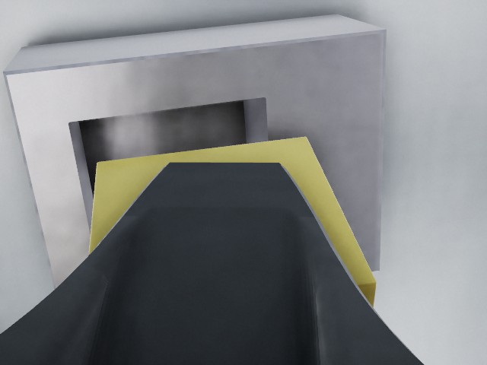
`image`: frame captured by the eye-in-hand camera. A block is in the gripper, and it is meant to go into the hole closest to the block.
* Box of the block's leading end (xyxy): [96, 135, 306, 307]
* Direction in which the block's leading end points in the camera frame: [-0.16, -0.57, 0.81]
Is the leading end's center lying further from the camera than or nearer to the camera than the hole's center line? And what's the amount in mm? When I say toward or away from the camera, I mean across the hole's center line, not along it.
Further, 4.3 mm
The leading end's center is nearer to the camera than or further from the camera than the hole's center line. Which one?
Further
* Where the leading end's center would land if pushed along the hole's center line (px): [204, 208]
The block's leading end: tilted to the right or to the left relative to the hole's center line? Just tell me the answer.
Right
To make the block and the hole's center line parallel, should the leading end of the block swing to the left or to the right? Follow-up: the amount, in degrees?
Left, 7°
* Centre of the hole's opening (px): [180, 198]
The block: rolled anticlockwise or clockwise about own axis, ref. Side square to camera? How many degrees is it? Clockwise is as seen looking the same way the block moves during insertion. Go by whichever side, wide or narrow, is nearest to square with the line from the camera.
Clockwise, 3°
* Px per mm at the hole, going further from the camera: 4.1
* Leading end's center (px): [211, 228]
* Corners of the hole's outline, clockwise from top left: [67, 122], [265, 97], [274, 261], [101, 292]
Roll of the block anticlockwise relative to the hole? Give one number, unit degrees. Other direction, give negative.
1
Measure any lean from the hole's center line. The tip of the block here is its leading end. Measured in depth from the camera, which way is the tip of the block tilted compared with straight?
Toward the camera
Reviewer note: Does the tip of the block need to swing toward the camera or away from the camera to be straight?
The tip needs to swing 11° away from the camera.
